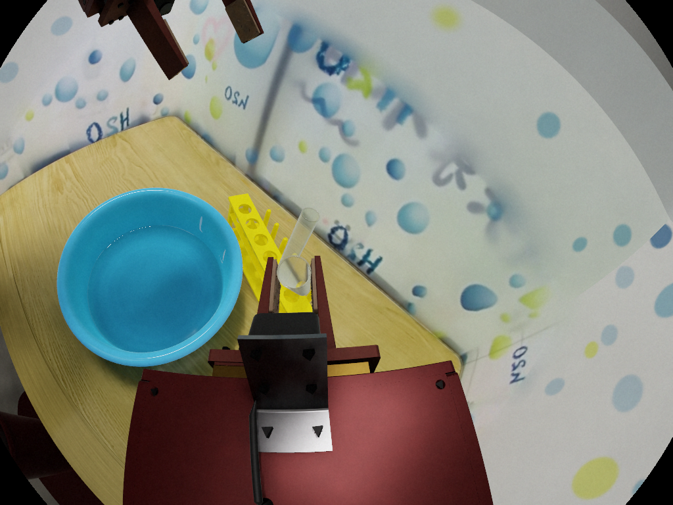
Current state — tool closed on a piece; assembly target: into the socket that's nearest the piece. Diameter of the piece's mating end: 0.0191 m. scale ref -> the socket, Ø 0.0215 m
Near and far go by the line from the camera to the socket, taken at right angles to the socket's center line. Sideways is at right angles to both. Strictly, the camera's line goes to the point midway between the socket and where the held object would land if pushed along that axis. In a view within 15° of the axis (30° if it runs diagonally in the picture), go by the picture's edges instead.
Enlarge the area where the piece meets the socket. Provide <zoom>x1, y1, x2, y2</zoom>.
<zoom>240, 230, 340, 330</zoom>
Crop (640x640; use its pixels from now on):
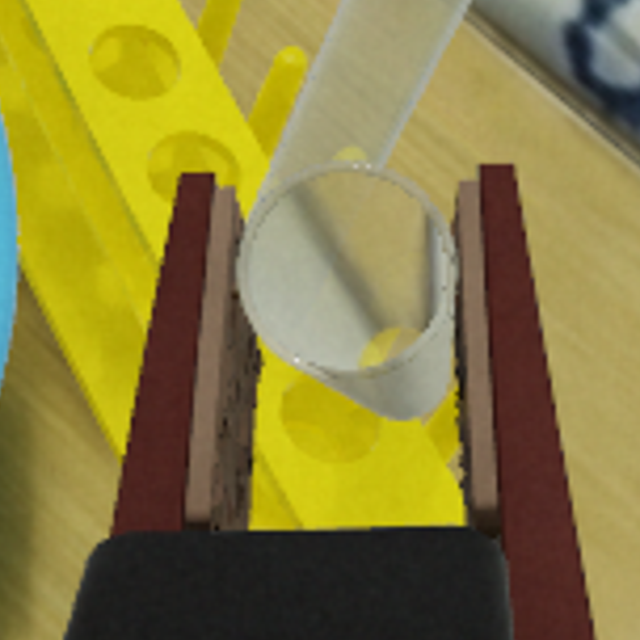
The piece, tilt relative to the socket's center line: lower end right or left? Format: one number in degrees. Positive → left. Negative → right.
-3
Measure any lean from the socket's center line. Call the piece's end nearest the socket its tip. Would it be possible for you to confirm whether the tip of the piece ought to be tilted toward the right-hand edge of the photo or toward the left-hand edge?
It ought to be tilted toward the left-hand edge.
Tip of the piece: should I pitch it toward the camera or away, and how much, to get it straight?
Toward, 32°
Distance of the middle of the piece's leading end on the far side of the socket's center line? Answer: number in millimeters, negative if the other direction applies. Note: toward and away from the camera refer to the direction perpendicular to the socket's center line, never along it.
12
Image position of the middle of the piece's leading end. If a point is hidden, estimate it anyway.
[401, 374]
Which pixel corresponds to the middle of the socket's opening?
[330, 416]
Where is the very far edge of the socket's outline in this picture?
[354, 378]
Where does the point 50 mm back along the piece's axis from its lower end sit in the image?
[395, 361]
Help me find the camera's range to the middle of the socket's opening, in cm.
35.1 cm
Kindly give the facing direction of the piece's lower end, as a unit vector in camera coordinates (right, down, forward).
[-0.10, 0.18, 0.98]
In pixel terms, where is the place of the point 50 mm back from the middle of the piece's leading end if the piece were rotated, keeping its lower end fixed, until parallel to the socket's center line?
[483, 246]
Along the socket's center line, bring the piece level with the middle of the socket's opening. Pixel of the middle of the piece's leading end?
[388, 395]
